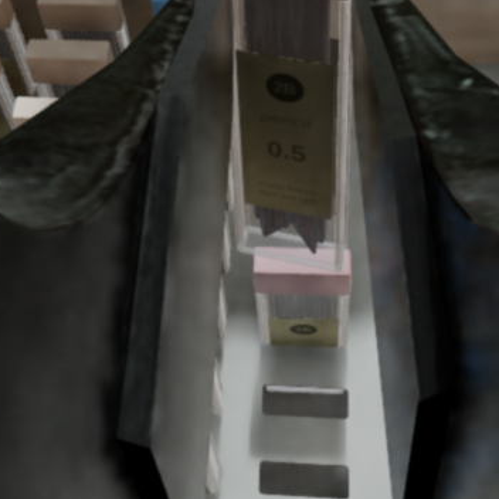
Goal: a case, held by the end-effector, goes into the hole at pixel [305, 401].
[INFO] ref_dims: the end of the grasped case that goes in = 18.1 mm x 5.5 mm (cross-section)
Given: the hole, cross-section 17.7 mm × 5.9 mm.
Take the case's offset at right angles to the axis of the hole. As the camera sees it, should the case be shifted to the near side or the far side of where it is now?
the near side
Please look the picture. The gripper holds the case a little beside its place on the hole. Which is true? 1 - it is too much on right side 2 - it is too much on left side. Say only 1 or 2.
2
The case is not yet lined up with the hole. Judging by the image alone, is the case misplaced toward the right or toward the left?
Toward the left
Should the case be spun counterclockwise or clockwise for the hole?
Counterclockwise
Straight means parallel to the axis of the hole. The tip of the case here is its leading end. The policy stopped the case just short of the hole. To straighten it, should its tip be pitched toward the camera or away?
Its tip should be pitched away from the camera.
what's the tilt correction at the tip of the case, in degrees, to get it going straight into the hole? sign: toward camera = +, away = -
-12°
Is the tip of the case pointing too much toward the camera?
Yes
